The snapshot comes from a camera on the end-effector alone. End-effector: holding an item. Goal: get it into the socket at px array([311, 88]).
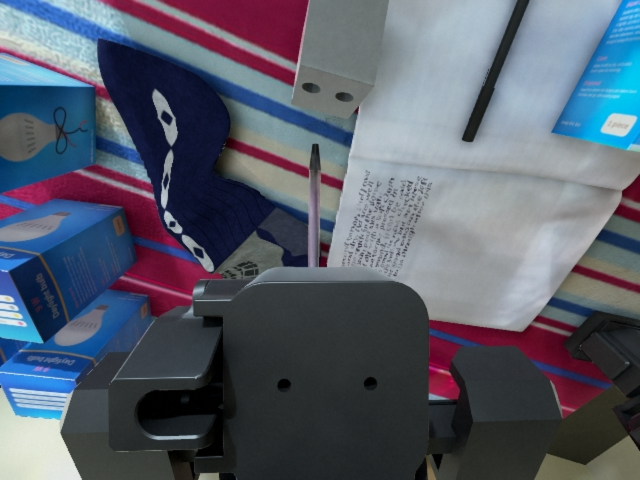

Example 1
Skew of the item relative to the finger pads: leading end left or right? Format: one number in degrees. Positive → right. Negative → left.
1

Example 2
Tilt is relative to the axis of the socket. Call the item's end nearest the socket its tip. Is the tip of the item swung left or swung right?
It's swung left.

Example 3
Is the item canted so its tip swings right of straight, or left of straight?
Left

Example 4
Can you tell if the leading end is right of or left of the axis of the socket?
right

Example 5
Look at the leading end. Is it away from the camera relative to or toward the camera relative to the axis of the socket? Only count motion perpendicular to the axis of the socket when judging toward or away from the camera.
away

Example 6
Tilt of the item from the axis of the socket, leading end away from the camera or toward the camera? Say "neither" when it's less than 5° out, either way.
toward

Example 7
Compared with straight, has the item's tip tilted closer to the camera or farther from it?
Closer to the camera.
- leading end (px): (315, 142)
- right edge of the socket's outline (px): (320, 90)
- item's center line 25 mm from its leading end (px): (314, 183)
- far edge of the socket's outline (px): (310, 92)
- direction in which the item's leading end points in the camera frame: [0.02, -0.98, -0.20]
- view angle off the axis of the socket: 63°
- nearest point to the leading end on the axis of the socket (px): (303, 136)
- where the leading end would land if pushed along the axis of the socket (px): (323, 95)
